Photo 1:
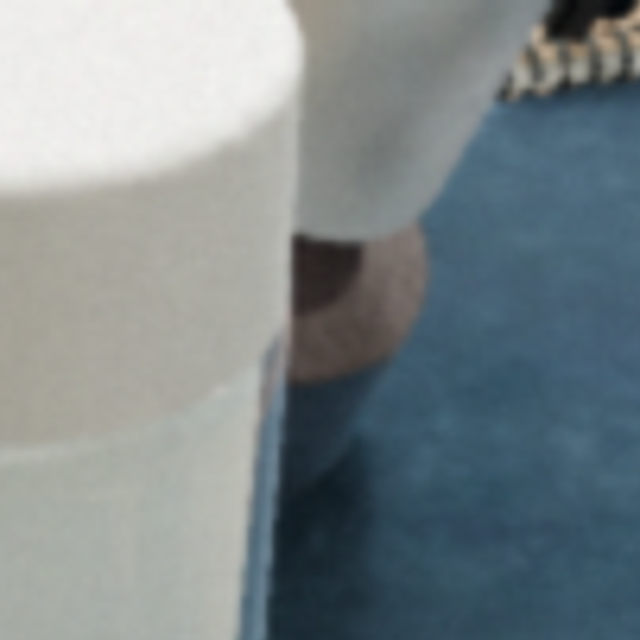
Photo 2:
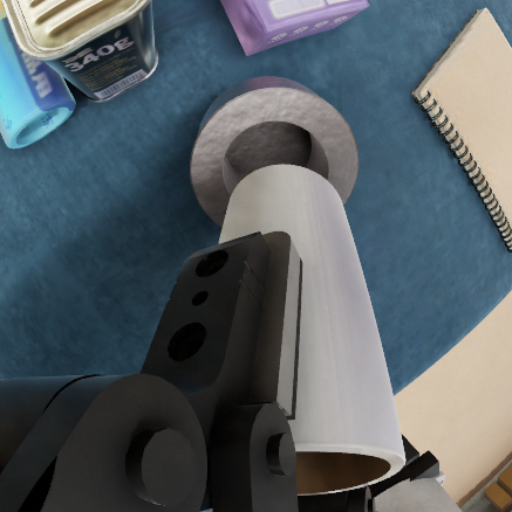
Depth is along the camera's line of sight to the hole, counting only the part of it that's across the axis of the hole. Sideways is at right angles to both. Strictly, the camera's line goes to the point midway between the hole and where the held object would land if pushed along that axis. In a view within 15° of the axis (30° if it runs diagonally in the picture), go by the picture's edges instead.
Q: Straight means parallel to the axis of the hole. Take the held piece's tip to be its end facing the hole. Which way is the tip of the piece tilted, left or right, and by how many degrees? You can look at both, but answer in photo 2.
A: Right, 7 degrees
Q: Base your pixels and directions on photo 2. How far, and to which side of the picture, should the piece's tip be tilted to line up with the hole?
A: 7° to the left
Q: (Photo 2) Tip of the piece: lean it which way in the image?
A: Left
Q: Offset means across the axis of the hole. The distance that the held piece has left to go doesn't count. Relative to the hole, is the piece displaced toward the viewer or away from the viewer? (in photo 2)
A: Away from the viewer
